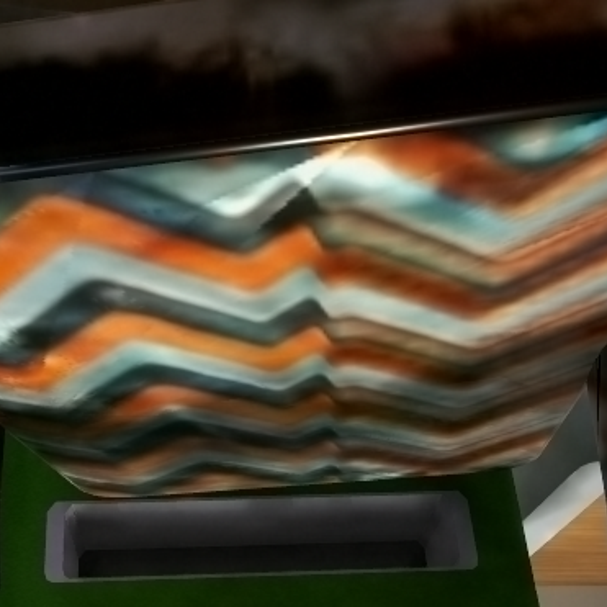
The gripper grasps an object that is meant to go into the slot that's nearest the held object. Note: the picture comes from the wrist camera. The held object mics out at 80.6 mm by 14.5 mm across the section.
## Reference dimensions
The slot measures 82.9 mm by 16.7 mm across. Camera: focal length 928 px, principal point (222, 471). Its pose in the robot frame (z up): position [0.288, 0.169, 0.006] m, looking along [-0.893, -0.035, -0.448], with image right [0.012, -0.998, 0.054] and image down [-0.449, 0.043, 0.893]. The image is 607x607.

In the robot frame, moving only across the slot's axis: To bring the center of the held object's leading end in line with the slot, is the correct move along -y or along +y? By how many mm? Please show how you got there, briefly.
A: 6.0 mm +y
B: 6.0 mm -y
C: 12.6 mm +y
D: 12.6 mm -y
Move right ≈ -4.8 mm, along [-0.01, -0.97, 0.25]
Move to the far side ≈ -5.4 mm, along [0.00, -0.25, -0.97]
y: -4.8 × -0.97 + -5.4 × -0.25 = 6.0 mm
Final answer: A

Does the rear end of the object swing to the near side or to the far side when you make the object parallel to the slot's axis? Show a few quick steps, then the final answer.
If it were straight, the object would be seen about 29° from end-on
It's seen about 16° from end-on
Its rear end leans 29 - 16 = 13° to the near side, so its leading end points to the far side
Final answer: far side

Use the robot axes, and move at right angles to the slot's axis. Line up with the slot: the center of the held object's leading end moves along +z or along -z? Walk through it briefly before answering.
Move right ≈ -4.8 mm, along [-0.01, -0.97, 0.25]
Move to the far side ≈ -5.4 mm, along [0.00, -0.25, -0.97]
z: -4.8 × 0.25 + -5.4 × -0.97 = 4.0 mm
Final answer: +z

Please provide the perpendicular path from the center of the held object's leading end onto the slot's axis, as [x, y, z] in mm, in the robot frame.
[0.1, 6.0, 4.0]

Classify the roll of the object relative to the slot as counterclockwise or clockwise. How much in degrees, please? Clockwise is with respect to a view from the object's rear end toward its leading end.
1° clockwise

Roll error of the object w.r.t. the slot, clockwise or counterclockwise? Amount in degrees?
1° clockwise

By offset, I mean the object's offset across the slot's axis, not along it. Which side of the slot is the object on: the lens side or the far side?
the far side

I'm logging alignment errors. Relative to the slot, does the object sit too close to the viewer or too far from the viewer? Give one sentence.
It sits too far from the viewer.

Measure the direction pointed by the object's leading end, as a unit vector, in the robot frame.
[-0.97, -0.17, -0.20]

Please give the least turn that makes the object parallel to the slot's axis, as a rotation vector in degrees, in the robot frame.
[0, 11, -10]

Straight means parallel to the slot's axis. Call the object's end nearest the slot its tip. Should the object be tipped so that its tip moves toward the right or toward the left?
Its tip should move toward the left.

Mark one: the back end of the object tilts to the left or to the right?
left
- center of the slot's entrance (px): (261, 535)
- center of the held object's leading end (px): (302, 448)
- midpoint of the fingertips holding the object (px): (267, 203)
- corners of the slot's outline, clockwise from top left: (64, 504), (449, 493), (461, 566), (62, 578)
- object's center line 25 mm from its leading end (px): (292, 404)
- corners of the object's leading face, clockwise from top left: (103, 426), (508, 393), (518, 471), (103, 501)
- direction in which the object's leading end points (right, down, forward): [0.14, 0.25, 0.96]
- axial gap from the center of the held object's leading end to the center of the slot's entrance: 30.8 mm
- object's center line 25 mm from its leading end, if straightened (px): (318, 374)
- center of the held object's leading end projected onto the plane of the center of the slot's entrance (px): (287, 516)
